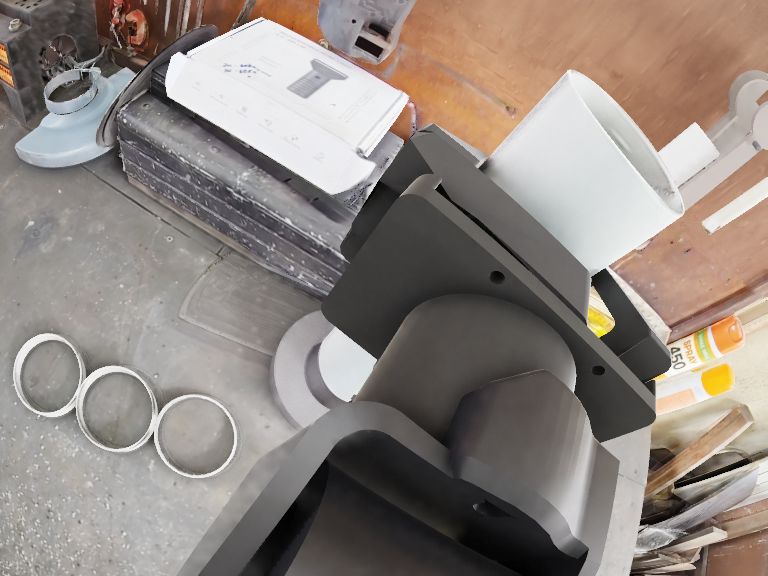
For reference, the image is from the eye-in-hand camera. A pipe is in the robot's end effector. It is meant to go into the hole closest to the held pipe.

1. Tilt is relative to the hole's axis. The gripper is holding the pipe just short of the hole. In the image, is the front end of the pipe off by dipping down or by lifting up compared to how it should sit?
down
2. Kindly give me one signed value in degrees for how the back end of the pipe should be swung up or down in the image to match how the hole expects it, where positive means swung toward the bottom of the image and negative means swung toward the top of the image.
+2.1°
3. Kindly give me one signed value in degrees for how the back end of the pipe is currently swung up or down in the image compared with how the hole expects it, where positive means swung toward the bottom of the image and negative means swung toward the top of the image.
-2.1°
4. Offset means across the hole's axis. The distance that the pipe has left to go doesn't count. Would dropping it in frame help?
Yes
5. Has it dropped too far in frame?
No
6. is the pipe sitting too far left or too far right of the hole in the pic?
too far right
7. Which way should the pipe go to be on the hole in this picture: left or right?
left
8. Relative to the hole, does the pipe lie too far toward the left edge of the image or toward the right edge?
It lies too far toward the right edge.
